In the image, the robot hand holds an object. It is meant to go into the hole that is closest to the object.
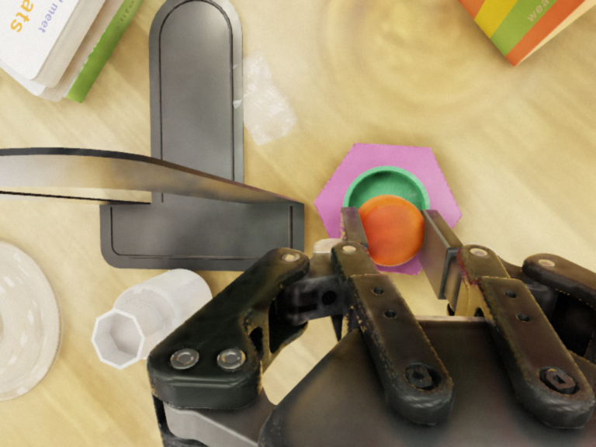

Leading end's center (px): (385, 227)
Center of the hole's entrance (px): (385, 208)
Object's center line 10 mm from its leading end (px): (390, 232)
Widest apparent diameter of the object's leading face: 68 px
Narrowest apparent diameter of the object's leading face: 64 px
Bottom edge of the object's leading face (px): (383, 259)
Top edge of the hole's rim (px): (386, 170)
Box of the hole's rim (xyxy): [347, 170, 425, 246]
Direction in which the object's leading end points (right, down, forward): [0.00, -0.22, 0.98]

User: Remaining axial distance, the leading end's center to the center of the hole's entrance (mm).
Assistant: Can't tell exactly when looking along the axis: probably 0 to 12 mm. A look from the side would settle it.
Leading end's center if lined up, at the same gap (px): (386, 208)
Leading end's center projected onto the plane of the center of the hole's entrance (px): (384, 226)
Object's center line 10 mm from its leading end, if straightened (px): (386, 228)

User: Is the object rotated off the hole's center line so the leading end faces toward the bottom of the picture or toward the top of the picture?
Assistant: Up

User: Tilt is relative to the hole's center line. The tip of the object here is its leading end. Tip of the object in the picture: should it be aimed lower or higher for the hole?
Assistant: lower

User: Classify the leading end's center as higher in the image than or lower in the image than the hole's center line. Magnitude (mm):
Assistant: 8 mm lower

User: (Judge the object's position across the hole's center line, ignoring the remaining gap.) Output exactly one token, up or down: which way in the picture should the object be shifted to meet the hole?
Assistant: up

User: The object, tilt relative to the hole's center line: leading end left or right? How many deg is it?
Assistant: 10° left
